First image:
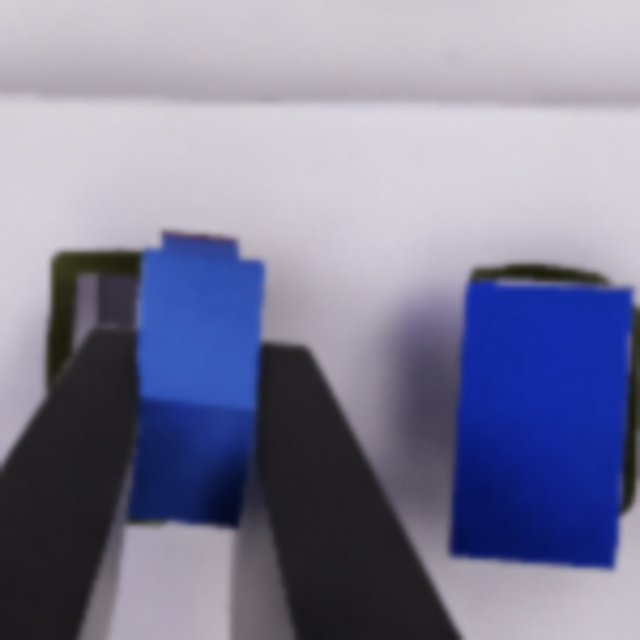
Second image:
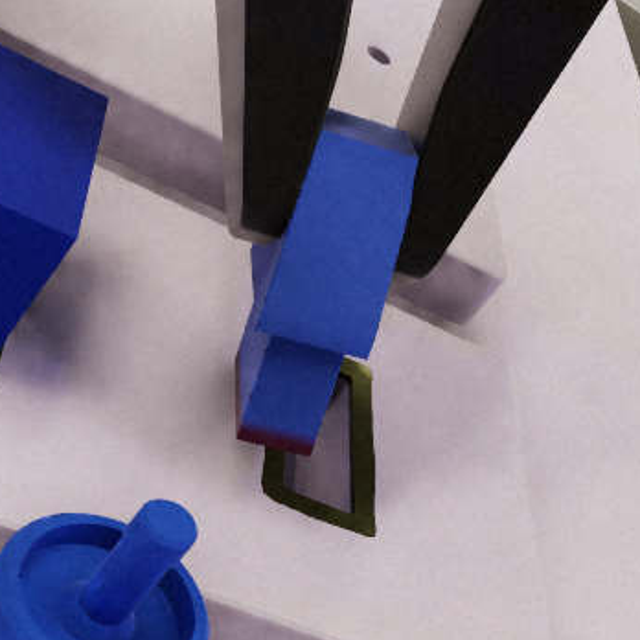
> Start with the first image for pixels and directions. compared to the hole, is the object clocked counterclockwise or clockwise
clockwise

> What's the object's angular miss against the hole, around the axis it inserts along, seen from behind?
5 degrees clockwise

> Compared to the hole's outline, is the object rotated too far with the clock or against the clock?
with

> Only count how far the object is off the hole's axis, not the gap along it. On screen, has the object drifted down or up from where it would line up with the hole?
Up

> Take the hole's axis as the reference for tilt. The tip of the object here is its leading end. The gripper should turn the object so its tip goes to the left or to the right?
So the tip goes to the right.

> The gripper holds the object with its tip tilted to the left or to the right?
The tip is tilted to the left.

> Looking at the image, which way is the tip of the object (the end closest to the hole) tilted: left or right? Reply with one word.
left

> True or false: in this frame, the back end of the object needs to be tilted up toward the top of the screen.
True

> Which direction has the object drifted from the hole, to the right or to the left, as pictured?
It has drifted to the right.

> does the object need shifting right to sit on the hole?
no

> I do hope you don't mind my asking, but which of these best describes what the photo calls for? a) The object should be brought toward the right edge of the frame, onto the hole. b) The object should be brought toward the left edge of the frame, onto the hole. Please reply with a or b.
b
